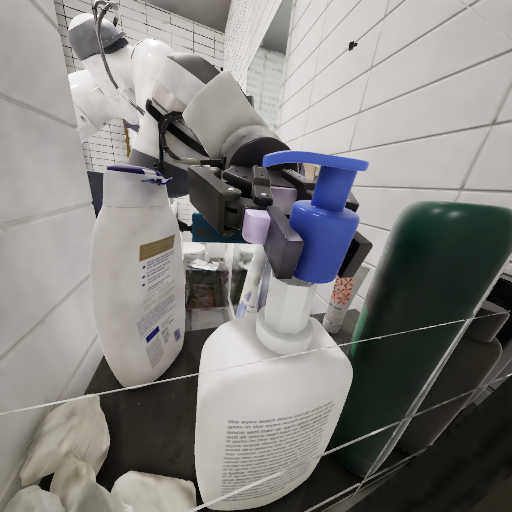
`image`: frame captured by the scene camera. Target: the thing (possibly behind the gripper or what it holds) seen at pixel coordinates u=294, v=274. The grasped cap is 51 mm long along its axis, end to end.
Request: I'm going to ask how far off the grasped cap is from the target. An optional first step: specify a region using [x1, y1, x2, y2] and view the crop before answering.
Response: [200, 120, 410, 330]
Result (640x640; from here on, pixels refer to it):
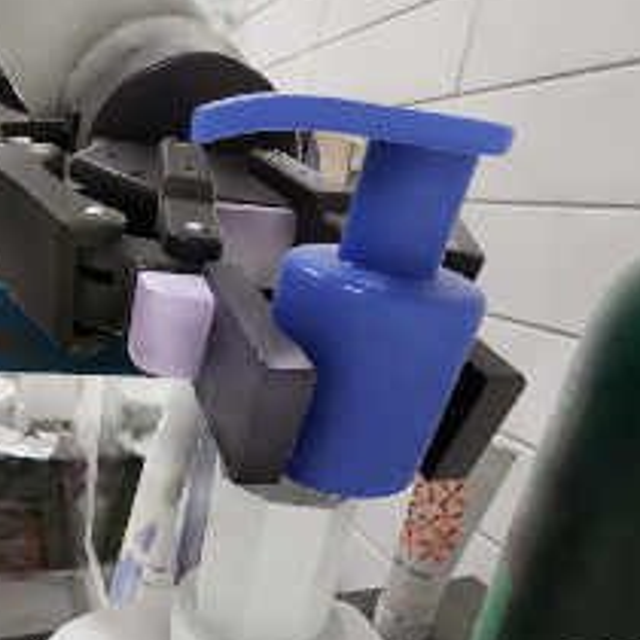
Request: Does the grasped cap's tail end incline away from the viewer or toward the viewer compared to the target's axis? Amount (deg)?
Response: 9° toward
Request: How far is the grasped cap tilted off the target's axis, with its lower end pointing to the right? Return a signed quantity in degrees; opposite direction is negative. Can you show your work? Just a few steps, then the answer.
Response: Lower end at (326, 444)
50 mm back along its center line: (430, 125)
If it were straight, that would be at (401, 127)
The difference has a component of 25.2 px to the right
At about 7.74 px/mm, that's 25.2 / 7.74 = 3.3 mm
Its tail end leans asin(3.3 / 50) = 4° that way, so its lower end points to the left
So: -4
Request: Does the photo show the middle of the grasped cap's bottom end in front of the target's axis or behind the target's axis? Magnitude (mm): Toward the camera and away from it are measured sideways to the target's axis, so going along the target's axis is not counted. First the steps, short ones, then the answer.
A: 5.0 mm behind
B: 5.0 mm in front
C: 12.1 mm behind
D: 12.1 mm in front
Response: Lower end at (326, 444), target at (286, 472)
Gap along the axis ≈ 4.8 mm
Pushed straight on, it lands at (321, 468)
Its miss has a component of 11.4 px away from the viewer
Scale that way ≈ 2.3 px/mm
Offset = 11.4 / 2.3 = 5.0 mm
So: A
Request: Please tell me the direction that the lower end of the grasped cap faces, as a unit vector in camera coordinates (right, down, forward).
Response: [-0.13, 0.86, 0.50]
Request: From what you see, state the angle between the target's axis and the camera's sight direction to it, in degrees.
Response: 66
